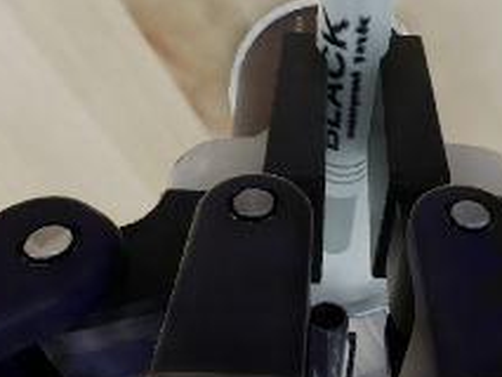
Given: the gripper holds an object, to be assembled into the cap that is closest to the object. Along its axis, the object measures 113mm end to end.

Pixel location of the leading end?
(334,239)
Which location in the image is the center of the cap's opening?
(327,316)
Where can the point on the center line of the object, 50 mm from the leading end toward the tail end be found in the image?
(347,93)
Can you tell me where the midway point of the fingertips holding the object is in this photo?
(346,90)
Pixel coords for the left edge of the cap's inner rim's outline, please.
(309,314)
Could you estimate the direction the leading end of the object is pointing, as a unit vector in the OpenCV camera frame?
[-0.07, 0.55, 0.83]
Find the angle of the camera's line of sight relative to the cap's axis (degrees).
46°
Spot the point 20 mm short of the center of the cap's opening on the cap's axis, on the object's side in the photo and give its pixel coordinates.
(331,262)
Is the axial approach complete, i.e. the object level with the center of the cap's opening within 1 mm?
No
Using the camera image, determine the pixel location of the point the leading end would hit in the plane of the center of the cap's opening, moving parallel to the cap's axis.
(327,316)
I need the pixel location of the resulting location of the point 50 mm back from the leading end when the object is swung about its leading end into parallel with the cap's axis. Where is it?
(350,42)
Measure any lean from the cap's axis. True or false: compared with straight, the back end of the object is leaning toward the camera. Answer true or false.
true
